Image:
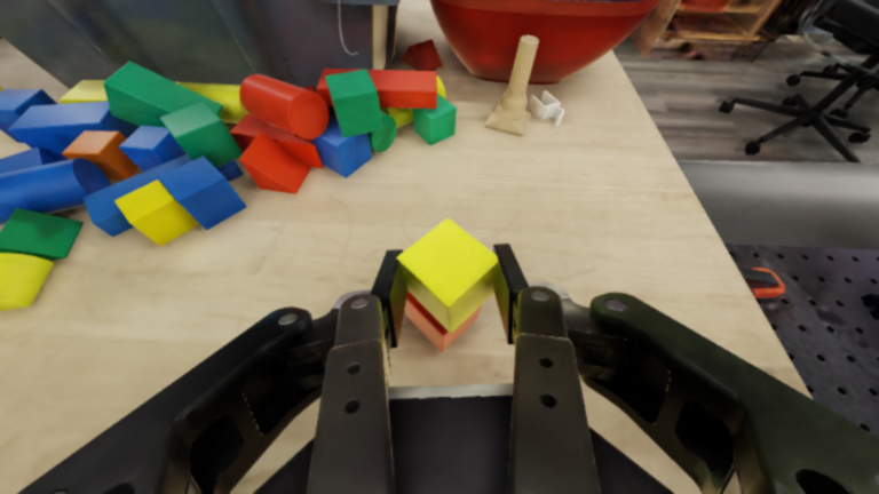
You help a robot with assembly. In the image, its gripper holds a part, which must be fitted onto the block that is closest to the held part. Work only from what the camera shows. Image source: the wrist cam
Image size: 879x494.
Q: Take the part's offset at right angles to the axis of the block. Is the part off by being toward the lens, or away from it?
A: Toward the lens, 1.9 mm.
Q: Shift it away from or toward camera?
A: Away
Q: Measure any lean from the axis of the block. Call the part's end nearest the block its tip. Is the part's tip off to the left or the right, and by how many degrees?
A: The right, 5°
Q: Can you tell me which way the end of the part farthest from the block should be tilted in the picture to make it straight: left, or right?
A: Right
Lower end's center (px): (450, 290)
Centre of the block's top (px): (443, 294)
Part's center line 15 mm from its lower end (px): (449, 275)
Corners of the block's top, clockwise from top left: (400, 292), (443, 257), (486, 295), (443, 336)
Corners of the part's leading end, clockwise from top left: (406, 289), (450, 253), (495, 292), (450, 334)
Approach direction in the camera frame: [-0.02, 0.56, 0.83]
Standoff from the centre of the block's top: 8.1 mm
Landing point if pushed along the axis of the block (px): (449, 298)
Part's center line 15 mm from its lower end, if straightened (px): (452, 275)
